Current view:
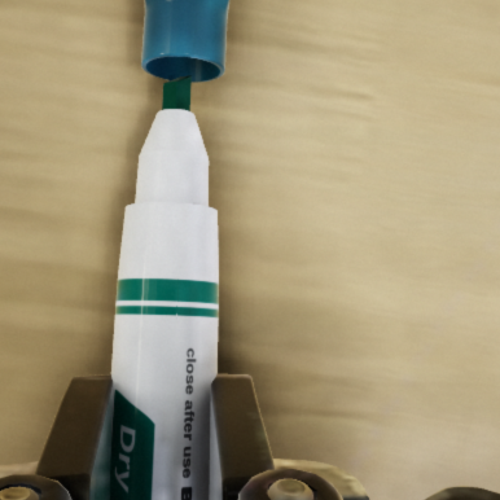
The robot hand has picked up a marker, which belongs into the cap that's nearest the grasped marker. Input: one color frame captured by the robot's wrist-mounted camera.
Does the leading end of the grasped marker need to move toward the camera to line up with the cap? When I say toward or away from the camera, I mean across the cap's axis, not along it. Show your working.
Leading end at x=180, y=73, cap at x=183, y=69
Gap along the axis ≈ 0.2 mm
Pushed straight in, it lands at x=180, y=72
Its miss has a component of 3.3 px away from the camera
Scale that way ≈ 1.89 px/mm
Offset = 3.3 / 1.89 = 1.7 mm
So: Yes
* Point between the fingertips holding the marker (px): x=160, y=431
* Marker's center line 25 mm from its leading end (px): x=174, y=213
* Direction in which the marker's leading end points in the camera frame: [0.03, -0.99, 0.15]
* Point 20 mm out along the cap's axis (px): x=176, y=181
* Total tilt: 1°
